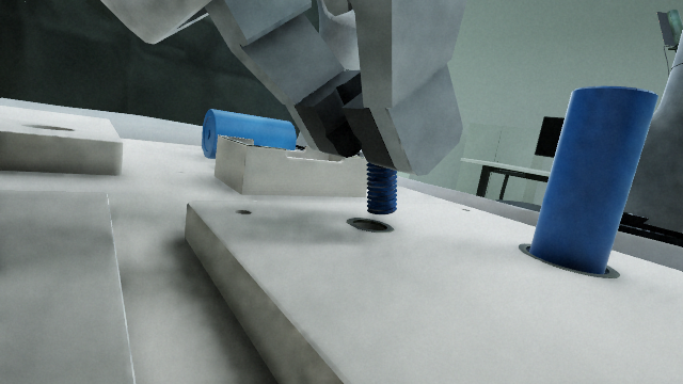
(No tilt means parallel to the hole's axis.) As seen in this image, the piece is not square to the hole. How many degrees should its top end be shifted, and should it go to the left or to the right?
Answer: 10 degrees, to the right
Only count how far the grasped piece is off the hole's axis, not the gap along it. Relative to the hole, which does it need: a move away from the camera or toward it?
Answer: toward
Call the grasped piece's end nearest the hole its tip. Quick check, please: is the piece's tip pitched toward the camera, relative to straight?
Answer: No
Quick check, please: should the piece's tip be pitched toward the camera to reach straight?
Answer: Yes
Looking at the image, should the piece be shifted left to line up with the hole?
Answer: Yes
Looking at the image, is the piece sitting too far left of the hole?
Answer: No
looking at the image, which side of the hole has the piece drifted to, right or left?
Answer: right
